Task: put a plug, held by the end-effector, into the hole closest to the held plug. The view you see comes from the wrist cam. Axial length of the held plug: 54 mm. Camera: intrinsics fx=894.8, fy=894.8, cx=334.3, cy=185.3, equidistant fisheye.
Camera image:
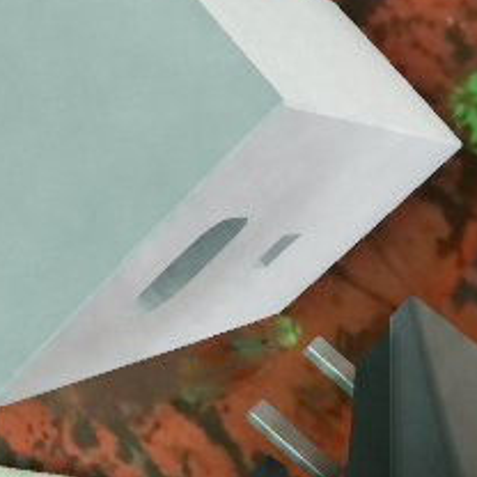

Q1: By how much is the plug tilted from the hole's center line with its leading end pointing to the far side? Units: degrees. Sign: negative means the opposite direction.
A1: -4
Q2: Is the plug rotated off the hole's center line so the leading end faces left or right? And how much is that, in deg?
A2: 9 degrees left
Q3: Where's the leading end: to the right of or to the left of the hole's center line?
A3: right
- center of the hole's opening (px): [186, 267]
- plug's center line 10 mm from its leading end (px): [334, 423]
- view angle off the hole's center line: 76 degrees
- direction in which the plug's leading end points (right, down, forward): [-0.75, -0.65, 0.12]
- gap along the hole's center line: 21.3 mm
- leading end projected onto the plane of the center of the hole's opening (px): [189, 260]
